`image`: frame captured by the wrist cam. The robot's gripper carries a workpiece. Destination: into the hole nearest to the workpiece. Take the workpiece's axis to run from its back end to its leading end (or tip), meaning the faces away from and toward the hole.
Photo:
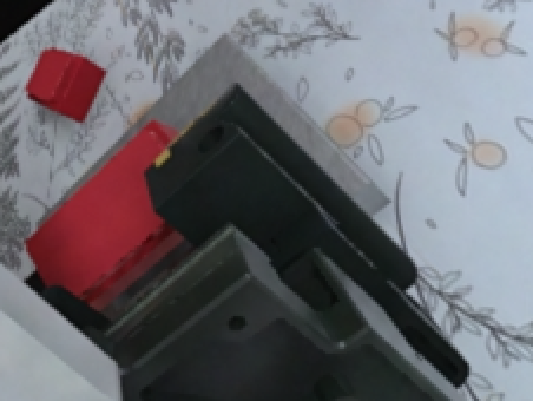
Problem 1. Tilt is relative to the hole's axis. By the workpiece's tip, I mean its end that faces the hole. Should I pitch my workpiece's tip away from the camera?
No.
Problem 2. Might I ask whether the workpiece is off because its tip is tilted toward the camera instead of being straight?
No
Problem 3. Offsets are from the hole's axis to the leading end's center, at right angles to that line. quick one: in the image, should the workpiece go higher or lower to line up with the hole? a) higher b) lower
a
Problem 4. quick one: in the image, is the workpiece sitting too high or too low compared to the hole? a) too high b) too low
b
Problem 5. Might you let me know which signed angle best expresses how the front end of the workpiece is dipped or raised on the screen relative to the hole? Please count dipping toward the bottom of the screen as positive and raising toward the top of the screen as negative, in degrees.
-7.8°
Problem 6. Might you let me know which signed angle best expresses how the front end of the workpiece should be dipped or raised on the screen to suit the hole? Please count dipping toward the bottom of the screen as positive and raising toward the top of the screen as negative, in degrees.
+7.8°
